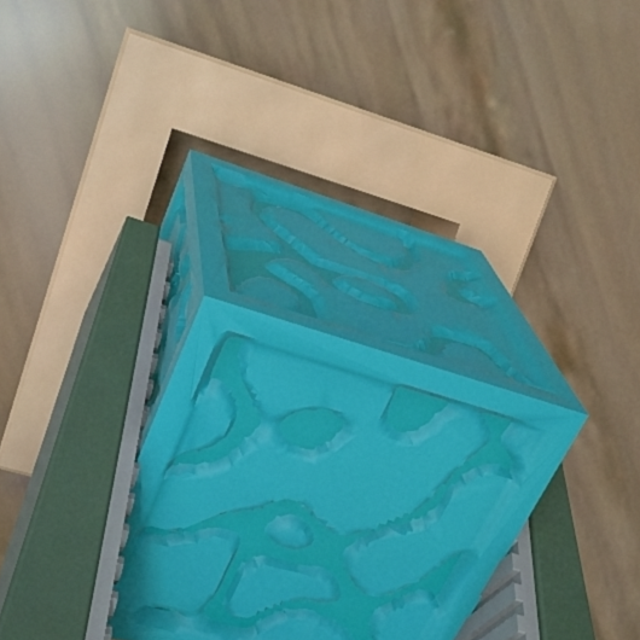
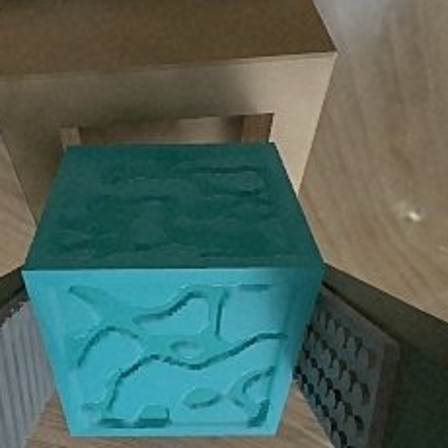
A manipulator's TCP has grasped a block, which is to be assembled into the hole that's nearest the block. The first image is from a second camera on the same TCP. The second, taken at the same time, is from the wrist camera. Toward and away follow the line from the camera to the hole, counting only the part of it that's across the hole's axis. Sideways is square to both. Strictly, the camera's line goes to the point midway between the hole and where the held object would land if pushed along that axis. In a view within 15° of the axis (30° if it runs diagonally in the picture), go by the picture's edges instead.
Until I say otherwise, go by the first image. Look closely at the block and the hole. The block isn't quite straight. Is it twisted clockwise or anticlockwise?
clockwise
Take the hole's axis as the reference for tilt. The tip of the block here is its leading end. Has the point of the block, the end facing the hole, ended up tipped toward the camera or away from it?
Toward the camera
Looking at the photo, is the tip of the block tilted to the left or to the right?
To the right.
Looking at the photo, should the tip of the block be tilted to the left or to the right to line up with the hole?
To the left.
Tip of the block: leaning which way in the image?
Right
